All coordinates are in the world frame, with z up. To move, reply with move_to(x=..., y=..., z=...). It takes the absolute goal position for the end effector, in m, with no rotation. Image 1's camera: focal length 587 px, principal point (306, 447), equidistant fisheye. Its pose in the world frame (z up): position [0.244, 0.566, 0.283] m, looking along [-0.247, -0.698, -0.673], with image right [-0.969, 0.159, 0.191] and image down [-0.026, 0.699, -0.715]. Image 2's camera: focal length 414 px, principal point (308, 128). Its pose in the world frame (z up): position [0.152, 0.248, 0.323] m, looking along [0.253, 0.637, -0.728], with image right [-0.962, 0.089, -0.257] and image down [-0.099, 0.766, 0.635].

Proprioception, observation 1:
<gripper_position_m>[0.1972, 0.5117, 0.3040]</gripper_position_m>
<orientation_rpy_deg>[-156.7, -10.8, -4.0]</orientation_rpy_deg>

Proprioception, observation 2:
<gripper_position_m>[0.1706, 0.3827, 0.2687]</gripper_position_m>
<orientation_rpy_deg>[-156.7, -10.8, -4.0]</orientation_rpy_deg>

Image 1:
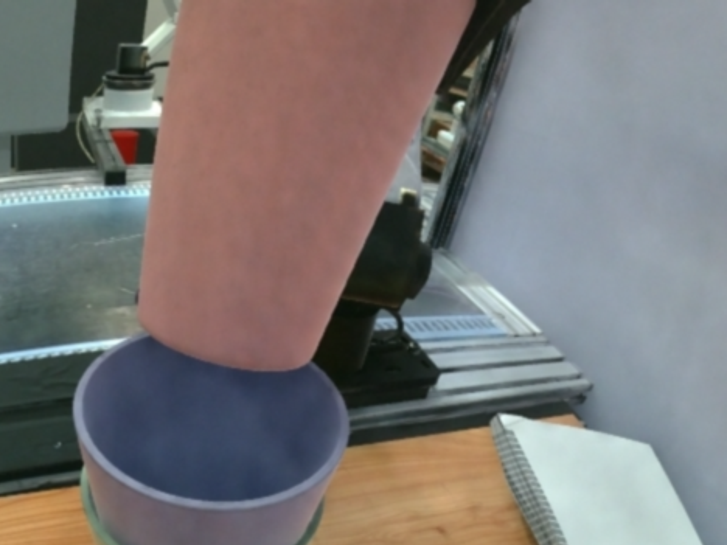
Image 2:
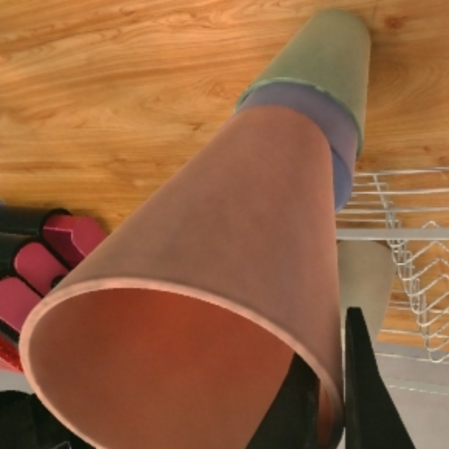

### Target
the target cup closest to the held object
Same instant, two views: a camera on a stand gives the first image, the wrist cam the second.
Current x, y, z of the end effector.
[0.1706, 0.3827, 0.2687]
